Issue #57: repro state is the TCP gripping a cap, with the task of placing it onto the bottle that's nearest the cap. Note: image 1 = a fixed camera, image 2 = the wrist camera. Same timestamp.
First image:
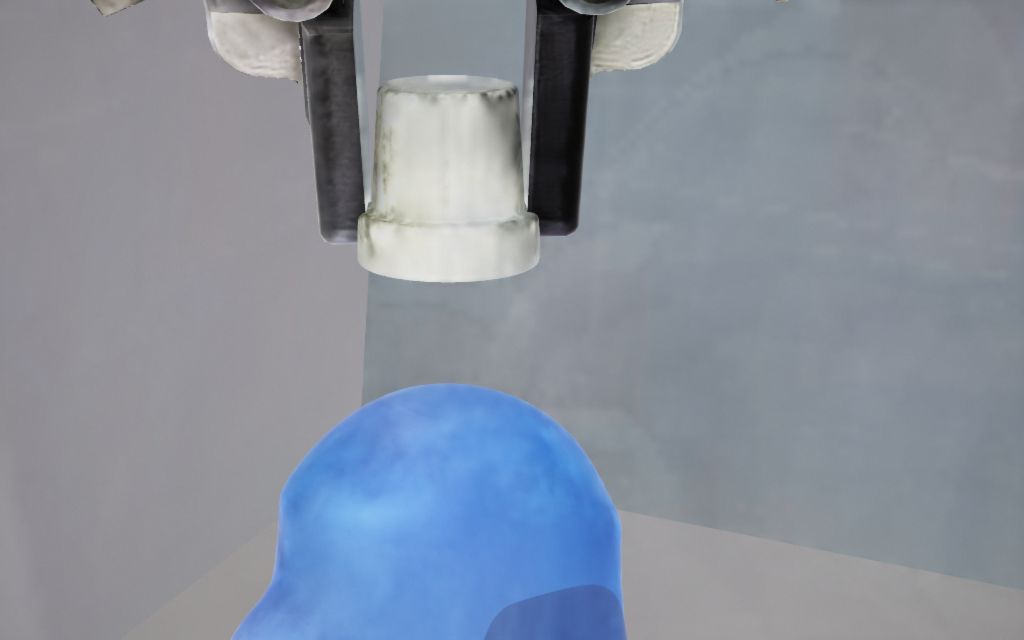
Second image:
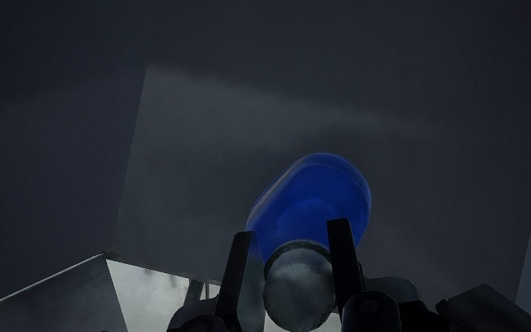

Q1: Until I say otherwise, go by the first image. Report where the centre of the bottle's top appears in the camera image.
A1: (446, 392)
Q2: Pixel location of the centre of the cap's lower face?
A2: (448, 261)
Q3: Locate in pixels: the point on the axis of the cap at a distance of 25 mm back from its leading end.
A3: (448, 83)
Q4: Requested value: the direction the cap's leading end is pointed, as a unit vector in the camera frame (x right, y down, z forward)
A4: [-0.01, 0.96, 0.26]
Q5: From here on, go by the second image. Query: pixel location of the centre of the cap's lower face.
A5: (303, 277)
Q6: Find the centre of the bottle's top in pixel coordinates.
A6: (303, 243)
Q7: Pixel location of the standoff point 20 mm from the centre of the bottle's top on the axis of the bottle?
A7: (302, 254)
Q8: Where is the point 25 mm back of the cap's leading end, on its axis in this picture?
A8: (297, 298)
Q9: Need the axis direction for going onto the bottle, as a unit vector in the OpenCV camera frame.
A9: [0.08, -0.01, 1.00]
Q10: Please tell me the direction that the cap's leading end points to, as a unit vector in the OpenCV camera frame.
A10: [0.14, 0.00, 0.99]
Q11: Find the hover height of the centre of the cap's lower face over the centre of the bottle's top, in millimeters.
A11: 21.8 mm
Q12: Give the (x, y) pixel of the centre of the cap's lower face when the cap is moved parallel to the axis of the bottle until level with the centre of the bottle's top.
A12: (303, 263)
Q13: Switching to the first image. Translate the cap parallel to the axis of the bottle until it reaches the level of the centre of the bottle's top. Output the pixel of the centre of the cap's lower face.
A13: (439, 408)
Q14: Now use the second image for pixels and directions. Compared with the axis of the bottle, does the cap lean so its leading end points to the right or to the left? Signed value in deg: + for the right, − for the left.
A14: 4
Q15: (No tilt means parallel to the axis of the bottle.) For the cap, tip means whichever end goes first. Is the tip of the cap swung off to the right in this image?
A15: Yes.
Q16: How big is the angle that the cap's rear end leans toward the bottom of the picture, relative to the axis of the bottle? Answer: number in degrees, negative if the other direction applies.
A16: 0
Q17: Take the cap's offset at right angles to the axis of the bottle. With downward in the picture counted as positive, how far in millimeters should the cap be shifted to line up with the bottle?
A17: -7.1 mm
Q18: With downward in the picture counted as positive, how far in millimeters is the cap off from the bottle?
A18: +7.1 mm
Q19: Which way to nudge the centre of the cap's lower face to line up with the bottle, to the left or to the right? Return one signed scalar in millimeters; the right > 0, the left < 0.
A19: -0.3
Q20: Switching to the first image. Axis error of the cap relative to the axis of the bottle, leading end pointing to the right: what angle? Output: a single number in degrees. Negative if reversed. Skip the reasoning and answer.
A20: 3
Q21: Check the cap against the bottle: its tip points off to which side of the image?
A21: Right
